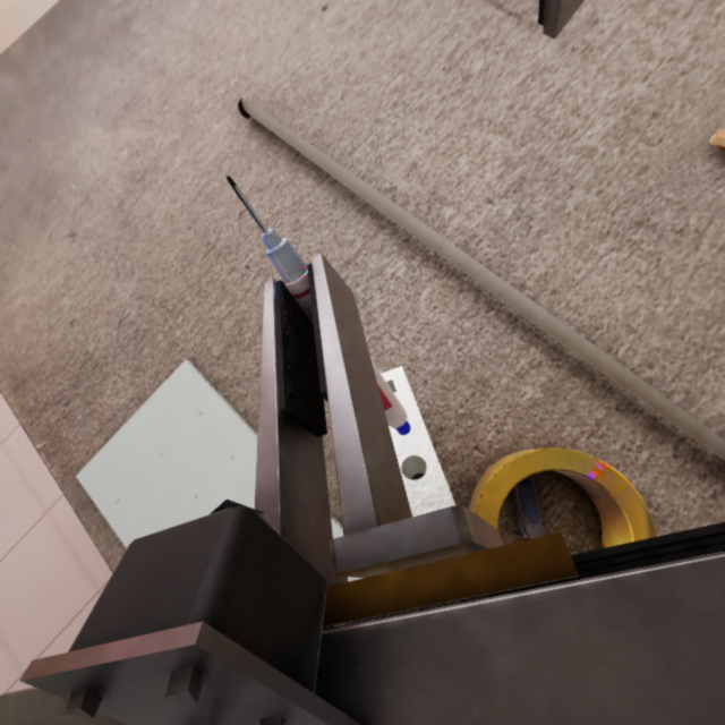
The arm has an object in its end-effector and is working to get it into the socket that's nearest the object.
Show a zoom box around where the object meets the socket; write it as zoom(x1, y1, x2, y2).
zoom(350, 390, 480, 520)
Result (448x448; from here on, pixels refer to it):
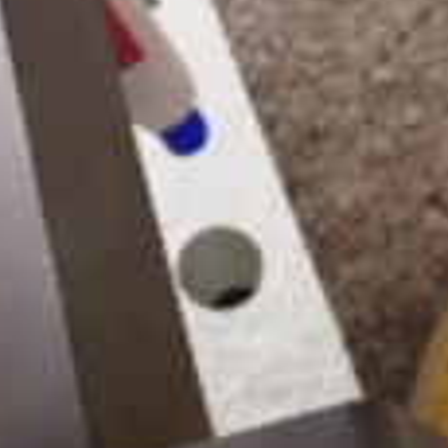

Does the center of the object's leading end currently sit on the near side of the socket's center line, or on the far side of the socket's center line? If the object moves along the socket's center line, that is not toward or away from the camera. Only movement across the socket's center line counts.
far side

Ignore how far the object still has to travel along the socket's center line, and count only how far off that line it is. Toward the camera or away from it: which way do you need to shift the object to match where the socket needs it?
Toward

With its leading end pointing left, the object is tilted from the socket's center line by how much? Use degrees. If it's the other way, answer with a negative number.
-10

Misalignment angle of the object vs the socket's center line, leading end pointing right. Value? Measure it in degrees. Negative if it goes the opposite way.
10

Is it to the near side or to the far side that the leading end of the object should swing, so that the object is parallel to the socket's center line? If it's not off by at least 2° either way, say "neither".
far side

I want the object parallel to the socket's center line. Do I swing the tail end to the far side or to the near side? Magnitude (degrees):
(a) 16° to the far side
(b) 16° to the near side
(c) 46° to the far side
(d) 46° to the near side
b
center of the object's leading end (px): (189, 139)
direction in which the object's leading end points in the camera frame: [0.47, 0.68, 0.56]
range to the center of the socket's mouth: 22.5 cm
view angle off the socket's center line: 23°
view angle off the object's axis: 45°
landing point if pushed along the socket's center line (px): (231, 252)
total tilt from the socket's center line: 19°
